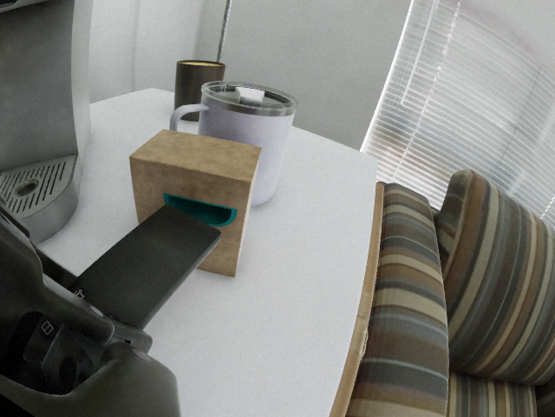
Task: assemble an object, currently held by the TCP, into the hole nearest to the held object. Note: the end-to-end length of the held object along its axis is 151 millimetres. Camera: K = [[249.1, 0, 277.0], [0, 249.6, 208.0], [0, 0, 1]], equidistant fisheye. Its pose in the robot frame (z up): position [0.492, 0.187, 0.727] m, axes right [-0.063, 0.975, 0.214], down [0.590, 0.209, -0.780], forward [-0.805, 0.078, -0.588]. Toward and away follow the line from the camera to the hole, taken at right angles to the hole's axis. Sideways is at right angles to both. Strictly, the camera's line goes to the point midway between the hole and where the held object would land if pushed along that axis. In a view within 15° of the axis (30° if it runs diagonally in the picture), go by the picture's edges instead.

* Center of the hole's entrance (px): (198, 212)
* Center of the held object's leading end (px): (193, 225)
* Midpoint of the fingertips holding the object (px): (102, 327)
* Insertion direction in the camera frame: [0.06, -0.59, 0.80]
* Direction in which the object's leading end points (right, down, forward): [0.37, -0.51, 0.78]
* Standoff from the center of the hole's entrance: 12.6 mm
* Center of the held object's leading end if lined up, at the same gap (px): (191, 226)
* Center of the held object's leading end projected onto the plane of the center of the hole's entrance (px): (199, 211)
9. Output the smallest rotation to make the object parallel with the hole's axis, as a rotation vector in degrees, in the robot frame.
[0, -1, 19]
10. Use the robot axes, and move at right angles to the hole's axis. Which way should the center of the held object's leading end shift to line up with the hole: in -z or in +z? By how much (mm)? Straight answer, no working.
0.5 mm -z
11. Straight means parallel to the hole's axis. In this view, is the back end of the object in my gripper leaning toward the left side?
Yes
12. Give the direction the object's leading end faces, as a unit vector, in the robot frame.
[-0.95, 0.32, 0.02]
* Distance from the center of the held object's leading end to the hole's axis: 0.8 mm
